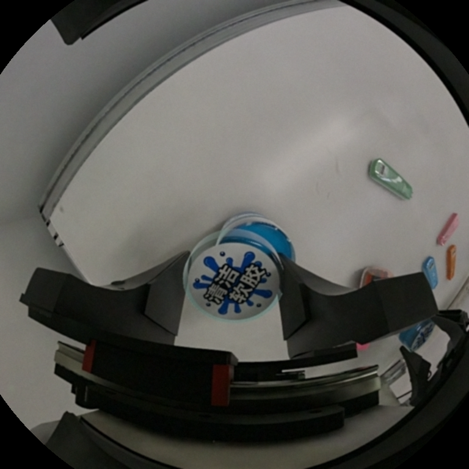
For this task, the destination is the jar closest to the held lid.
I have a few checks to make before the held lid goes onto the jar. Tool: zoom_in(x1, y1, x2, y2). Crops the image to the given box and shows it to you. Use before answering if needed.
zoom_in(110, 140, 350, 380)
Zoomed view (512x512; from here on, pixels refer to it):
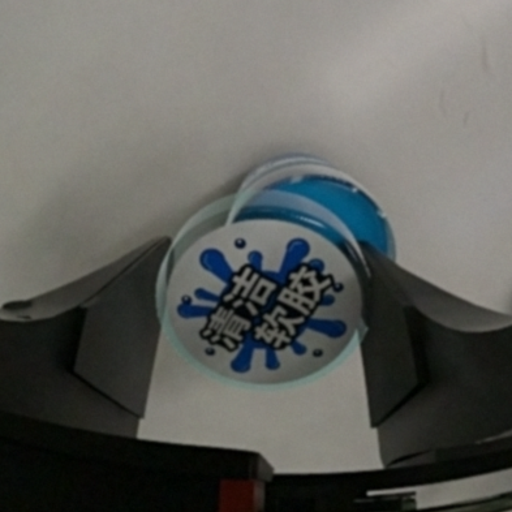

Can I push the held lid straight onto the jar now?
No. Swing the held lid's rear end 2° to the right and 5° toward the viewer, pivoting on its leading end. Shift the held lid 16.7 mm to the right. Then slide it straight on.
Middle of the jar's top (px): (311, 264)
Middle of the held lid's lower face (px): (264, 286)
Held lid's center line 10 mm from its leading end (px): (264, 302)
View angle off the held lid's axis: 29°
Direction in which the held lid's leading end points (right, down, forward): [0.02, -0.30, 0.95]
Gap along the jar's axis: 12.1 mm
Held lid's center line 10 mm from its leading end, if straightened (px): (265, 299)
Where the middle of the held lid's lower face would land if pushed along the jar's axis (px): (264, 272)
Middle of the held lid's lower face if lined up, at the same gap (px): (315, 277)
